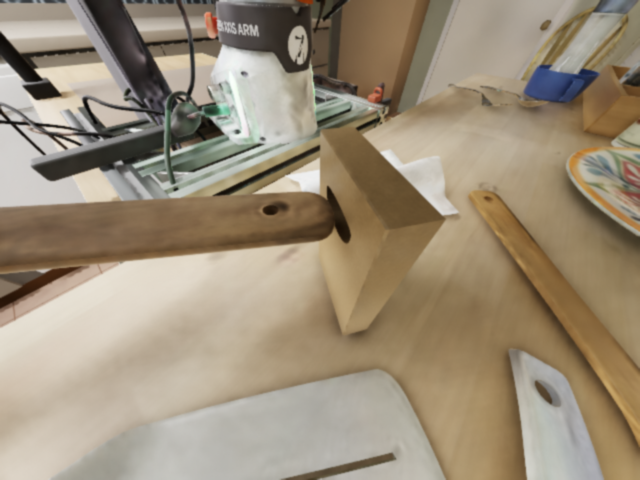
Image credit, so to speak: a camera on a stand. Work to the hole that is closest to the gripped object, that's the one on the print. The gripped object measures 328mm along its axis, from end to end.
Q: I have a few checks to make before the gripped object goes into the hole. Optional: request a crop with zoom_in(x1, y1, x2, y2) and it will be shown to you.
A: zoom_in(20, 30, 390, 400)
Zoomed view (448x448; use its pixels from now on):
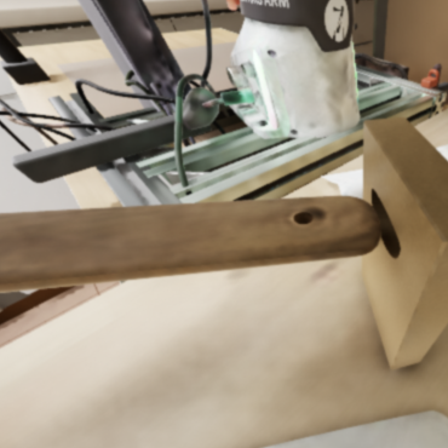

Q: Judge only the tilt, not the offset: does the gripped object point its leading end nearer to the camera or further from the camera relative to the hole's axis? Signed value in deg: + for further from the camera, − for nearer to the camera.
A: 5.3

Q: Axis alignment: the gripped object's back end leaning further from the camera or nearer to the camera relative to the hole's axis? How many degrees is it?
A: Nearer, 5.3°

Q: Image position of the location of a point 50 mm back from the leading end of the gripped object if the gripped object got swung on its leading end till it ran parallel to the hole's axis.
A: (223, 249)

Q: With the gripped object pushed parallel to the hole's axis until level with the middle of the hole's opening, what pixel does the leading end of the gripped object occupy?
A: (382, 223)

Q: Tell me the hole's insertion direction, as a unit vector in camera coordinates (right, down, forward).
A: [0.97, -0.18, 0.17]

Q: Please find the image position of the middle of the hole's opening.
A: (383, 224)

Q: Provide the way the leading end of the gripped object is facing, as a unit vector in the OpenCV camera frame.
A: [0.96, -0.11, 0.27]

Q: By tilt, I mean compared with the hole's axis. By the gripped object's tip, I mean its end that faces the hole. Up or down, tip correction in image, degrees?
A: Up 4.5°

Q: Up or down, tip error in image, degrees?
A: Down 4.5°

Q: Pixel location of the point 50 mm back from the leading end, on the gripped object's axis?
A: (215, 237)

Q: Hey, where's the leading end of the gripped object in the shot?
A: (374, 224)
